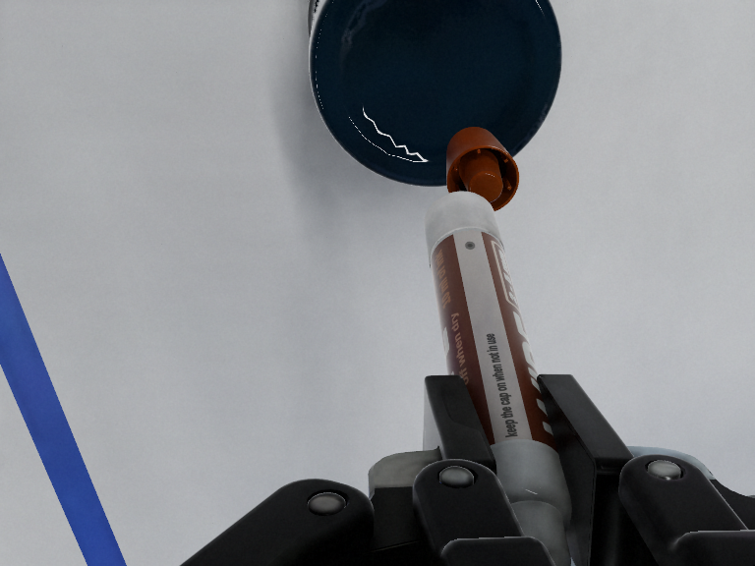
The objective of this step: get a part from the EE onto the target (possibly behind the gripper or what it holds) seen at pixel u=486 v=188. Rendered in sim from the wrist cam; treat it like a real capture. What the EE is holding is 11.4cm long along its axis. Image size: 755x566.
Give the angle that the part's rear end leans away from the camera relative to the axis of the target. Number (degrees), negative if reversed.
10
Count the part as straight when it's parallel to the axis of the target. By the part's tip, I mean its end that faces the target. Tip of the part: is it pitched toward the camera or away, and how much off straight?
Toward, 10°
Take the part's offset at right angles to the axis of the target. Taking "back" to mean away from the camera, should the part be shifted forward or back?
forward
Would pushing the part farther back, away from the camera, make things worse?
Yes
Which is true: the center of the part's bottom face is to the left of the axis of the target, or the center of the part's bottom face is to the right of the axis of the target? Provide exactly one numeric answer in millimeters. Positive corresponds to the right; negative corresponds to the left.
-8.8
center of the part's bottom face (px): (459, 221)
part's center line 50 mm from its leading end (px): (488, 355)
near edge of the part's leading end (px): (449, 192)
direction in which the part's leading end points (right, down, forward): [-0.04, -0.60, 0.80]
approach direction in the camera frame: [-0.02, -0.45, 0.89]
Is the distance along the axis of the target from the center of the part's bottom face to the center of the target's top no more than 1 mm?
no
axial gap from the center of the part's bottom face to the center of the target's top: 5.9 mm
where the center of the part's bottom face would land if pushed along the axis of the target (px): (456, 212)
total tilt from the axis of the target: 10°
